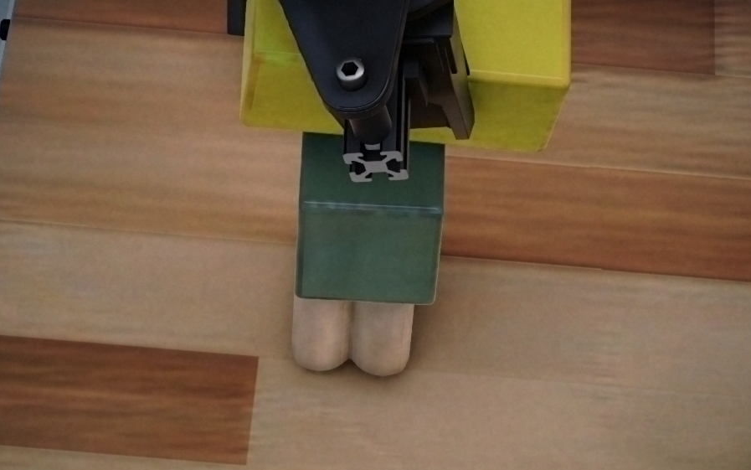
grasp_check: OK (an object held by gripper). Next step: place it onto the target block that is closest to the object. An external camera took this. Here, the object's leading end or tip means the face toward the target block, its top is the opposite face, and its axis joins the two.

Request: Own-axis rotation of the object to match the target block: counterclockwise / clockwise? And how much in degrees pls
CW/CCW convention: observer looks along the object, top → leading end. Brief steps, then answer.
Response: Across its leading end, its midline runs from x=242, y=64 to x=545, y=91
Matched to the target block, that would run from x=242, y=61 to x=545, y=95
So it's rolled about 1° counterclockwise
=> Clockwise, 1°

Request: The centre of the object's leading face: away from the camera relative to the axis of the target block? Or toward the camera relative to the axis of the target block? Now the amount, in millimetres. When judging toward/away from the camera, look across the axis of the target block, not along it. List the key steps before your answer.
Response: Leading end at x=394, y=78, target block at x=373, y=153
Gap along the axis ≈ 6.8 mm
Pushed straight on, it lands at x=392, y=101
Its miss has a component of 53.4 px away from the camera
Scale that way ≈ 3.73 px/mm
Offset = 53.4 / 3.73 = 14.3 mm
=> Away, 14.3 mm

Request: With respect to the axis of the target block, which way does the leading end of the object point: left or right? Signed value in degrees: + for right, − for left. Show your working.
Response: Leading end at x=394, y=78
10 mm back along its center line: x=401, y=53
If it were straight, that would be at x=397, y=42
The difference has a component of 4.8 px right
At about 5.15 px/mm, that's 4.8 / 5.15 = 0.9 mm
Its top leans asin(0.9 / 10) = 5° that way, so its leading end points left
=> -5

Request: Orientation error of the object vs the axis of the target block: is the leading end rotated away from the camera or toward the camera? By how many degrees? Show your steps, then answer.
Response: If it were straight, the object would be seen about 44° from end-on
It's seen about 30° from end-on
Its top leans 44 - 30 = 14° toward the camera, so its leading end points away from the camera
=> Away, 14°
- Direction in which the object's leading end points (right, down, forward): [-0.13, 0.42, 0.90]
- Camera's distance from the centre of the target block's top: 57.9 cm
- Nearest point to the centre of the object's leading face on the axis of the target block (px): x=375, y=130
